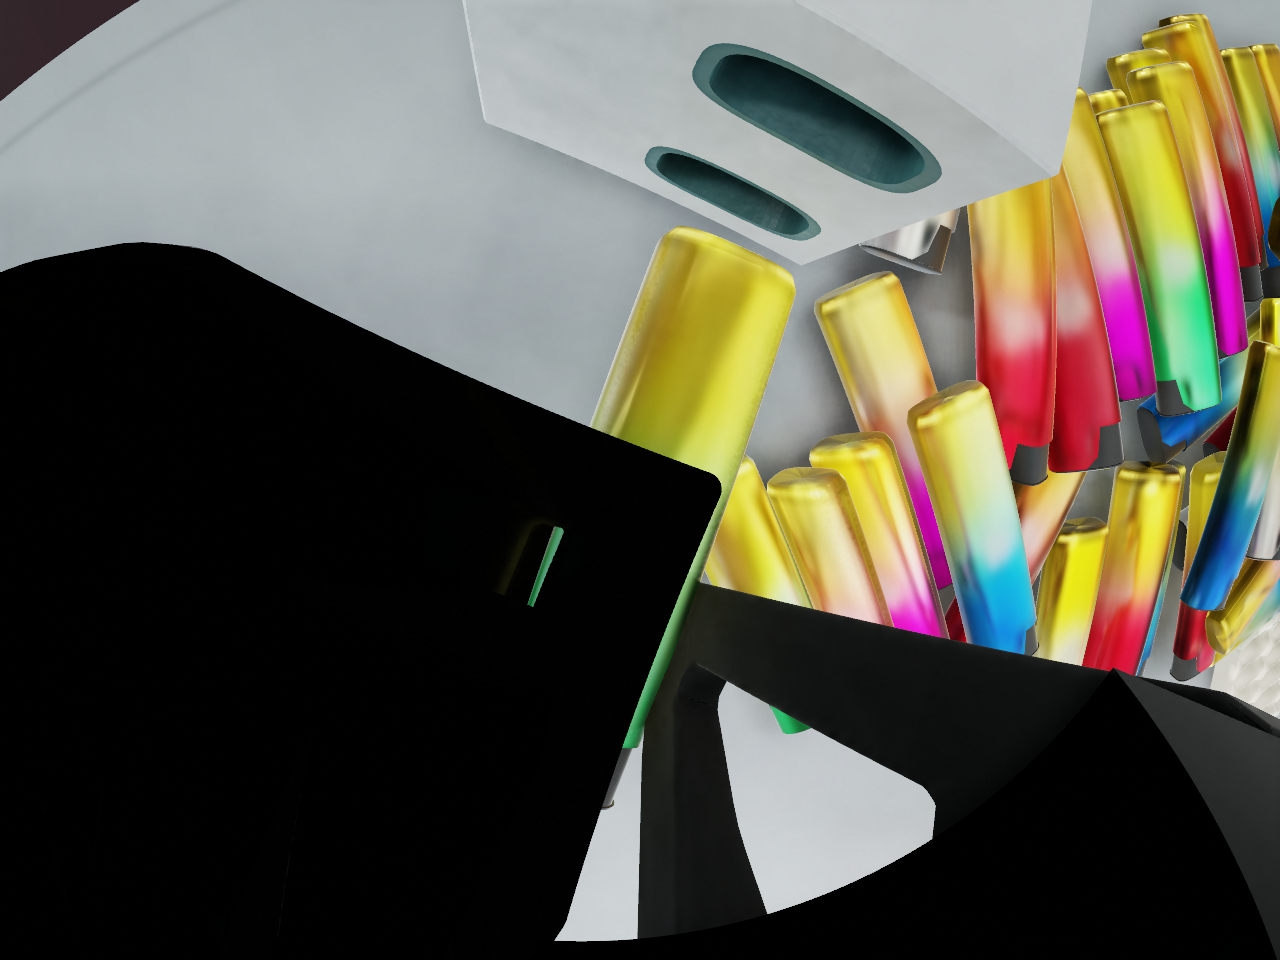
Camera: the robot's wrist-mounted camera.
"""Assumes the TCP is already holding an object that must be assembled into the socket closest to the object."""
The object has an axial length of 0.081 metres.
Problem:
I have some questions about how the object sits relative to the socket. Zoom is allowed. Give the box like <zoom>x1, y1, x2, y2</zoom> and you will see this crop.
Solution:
<zoom>490, 70, 1010, 590</zoom>
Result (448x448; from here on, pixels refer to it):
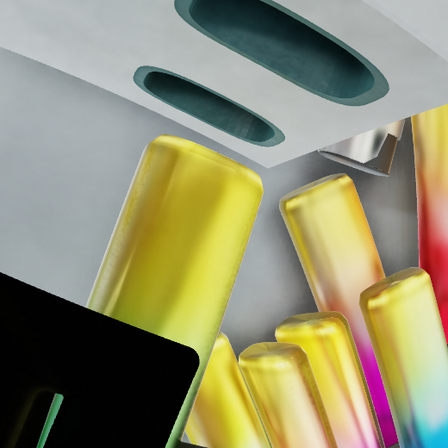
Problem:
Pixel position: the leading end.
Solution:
(208, 158)
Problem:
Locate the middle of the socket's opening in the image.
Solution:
(208, 107)
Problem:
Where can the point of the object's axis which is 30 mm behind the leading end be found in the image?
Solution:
(149, 327)
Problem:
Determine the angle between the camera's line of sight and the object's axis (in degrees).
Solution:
67°
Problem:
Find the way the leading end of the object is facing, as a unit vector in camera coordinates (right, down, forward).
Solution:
[0.33, -0.94, 0.04]
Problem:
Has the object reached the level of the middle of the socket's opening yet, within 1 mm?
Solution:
No
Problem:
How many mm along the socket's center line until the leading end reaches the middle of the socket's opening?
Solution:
9.2 mm
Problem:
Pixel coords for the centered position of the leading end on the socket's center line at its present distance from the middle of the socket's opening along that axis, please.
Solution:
(188, 153)
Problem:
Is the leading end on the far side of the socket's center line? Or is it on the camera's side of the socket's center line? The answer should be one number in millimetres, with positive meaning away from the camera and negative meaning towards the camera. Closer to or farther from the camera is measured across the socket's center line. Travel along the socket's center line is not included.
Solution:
-1.7
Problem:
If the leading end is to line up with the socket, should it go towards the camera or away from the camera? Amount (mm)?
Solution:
Away, 1.7 mm
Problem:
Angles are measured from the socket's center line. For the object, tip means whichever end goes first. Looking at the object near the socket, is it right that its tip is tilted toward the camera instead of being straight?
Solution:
No
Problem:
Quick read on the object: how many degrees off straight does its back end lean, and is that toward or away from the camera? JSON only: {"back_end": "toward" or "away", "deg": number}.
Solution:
{"back_end": "toward", "deg": 7}
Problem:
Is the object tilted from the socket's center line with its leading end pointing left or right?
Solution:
Left
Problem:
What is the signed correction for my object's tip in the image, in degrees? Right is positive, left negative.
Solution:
4°
